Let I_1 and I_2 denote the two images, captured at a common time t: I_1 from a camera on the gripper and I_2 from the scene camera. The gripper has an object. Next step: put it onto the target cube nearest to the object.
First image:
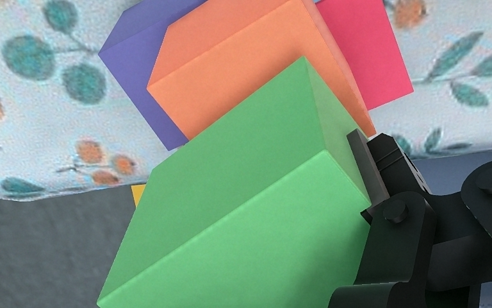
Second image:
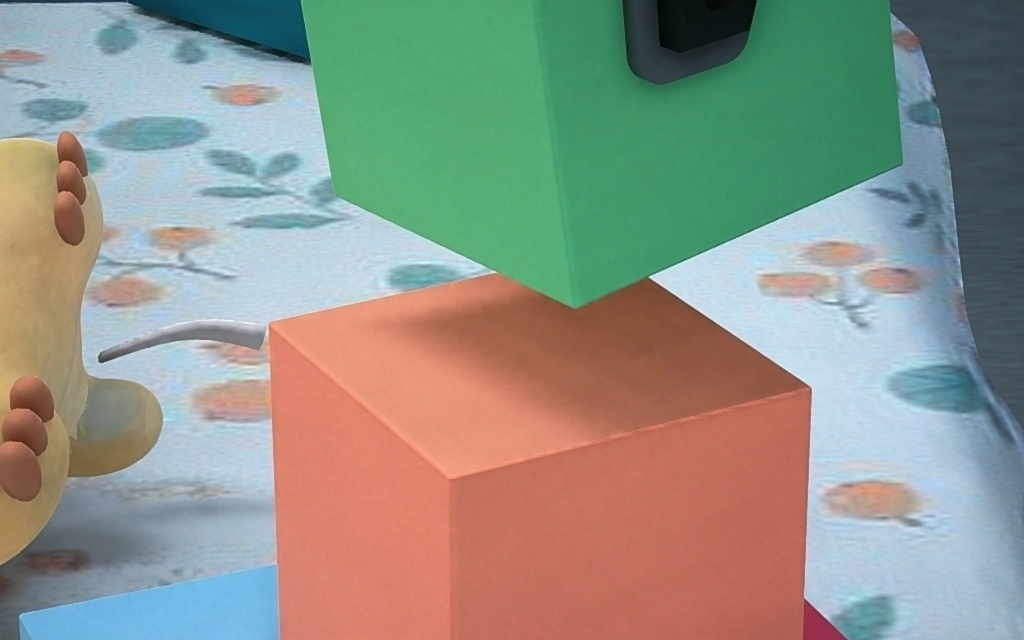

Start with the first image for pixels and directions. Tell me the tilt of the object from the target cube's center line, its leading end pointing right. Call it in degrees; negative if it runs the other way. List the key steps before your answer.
Leading end at (282, 182)
50 mm back along its center line: (287, 269)
If it were straight, that would be at (292, 286)
The difference has a component of 4.0 px left
At about 3.41 px/mm, that's 4.0 / 3.41 = 1.2 mm
Its tail end leans asin(1.2 / 50) = 1° that way, so its leading end points right
Answer: 1
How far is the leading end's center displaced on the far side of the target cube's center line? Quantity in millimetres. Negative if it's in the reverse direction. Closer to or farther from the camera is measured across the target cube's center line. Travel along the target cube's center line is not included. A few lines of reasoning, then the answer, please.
The first image: leading end at (282, 182), target cube at (265, 112)
The second image: leading end at (613, 181), target cube at (534, 352)
Let g be the gap along the axis, d the offset away from the first image's camera, and s the offset to the right in the first image
s ≈ 4.6 mm
In the first image it looks 26.9 mm out along the axis: 0.5 g + 0.87 d - 0.02 s = 26.9
In the second image it looks 29.4 mm out along the axis: 0.91 g + 0.02 d + 0.42 s = 29.4
Solving: g = 29.9 mm, d = 13.9 mm
Answer: 13.9
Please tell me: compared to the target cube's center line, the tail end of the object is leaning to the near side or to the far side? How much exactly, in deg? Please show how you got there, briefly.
Leading end at (282, 182)
50 mm back along its center line: (287, 269)
If it were straight, that would be at (292, 286)
The difference has a component of 15.4 px to the near side
At about 2.31 px/mm, that's 15.4 / 2.31 = 6.7 mm
Its tail end leans asin(6.7 / 50) = 8° that way, so its leading end points to the far side
Answer: 8° to the near side
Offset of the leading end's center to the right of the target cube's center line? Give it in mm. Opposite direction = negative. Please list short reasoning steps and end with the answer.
Leading end at (282, 182), target cube at (265, 112)
Gap along the axis ≈ 30.0 mm
Pushed straight on, it lands at (278, 139)
Its miss has a component of 10.9 px right
Scale that way ≈ 2.37 px/mm
Offset = 10.9 / 2.37 = 4.6 mm
Answer: 4.6
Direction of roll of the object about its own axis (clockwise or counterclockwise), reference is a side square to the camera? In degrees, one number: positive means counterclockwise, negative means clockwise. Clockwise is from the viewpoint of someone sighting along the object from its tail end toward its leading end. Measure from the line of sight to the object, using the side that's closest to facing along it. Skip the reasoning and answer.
34
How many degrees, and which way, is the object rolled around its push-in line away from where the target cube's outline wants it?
7° counterclockwise.
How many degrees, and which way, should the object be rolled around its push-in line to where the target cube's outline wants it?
7° clockwise.
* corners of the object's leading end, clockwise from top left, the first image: (151, 169), (303, 54), (412, 195), (265, 282)
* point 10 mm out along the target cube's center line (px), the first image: (265, 124)
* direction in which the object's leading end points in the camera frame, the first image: [0.04, -0.46, 0.89]
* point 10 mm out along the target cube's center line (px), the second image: (534, 299)
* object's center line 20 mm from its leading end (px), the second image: (599, 73)
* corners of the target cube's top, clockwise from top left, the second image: (264, 319), (607, 245), (816, 387), (448, 477)
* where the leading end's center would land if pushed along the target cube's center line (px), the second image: (611, 340)
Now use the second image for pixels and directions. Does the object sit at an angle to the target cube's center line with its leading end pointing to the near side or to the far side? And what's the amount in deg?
2° to the far side
